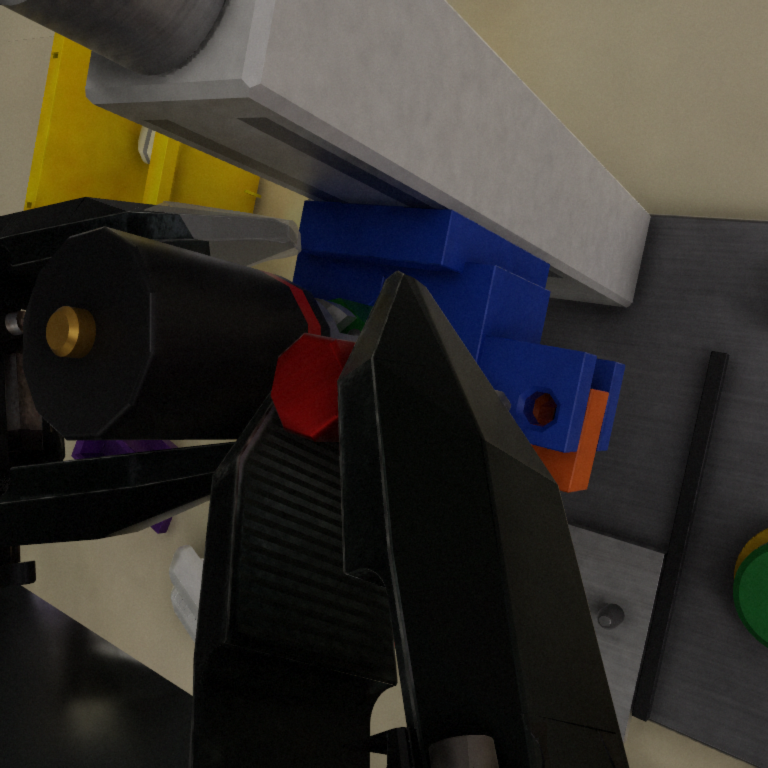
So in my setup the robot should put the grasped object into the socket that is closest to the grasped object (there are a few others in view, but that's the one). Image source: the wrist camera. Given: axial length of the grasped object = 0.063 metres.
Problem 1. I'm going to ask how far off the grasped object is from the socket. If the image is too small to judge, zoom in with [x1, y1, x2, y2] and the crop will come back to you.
[460, 340, 590, 470]
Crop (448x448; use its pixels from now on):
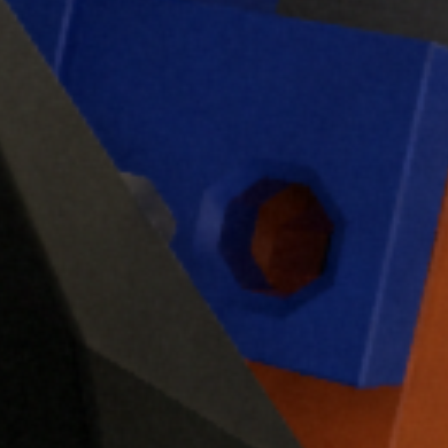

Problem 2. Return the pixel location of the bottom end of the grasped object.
[158, 226]

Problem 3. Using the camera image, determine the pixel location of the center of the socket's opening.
[268, 236]

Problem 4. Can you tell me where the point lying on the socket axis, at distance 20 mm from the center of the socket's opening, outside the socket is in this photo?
[137, 224]

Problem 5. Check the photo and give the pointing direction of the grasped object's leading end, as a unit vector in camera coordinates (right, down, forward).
[0.60, 0.07, 0.80]

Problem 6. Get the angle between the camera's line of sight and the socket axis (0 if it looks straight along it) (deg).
22

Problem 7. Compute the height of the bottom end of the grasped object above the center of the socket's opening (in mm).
7.4

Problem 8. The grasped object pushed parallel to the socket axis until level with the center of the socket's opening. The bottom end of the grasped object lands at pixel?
[205, 230]

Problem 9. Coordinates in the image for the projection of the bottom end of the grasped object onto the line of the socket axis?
[223, 232]

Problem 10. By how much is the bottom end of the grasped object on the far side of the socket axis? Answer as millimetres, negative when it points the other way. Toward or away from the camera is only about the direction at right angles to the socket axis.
4.3

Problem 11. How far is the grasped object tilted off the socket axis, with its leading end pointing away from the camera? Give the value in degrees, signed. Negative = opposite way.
-3
